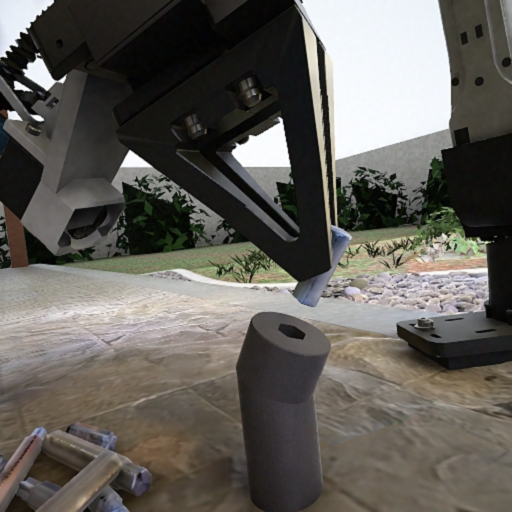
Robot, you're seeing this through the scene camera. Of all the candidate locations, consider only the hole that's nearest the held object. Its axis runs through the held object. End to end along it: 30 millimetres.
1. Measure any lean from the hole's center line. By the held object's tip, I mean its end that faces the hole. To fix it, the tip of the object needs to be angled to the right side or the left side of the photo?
It needs to be angled to the right side.
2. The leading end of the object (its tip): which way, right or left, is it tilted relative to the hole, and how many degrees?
Left, 7°
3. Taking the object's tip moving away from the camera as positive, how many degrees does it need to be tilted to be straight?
-3°
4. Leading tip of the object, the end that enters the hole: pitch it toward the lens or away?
Toward the lens
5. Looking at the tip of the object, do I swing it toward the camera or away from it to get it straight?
Toward
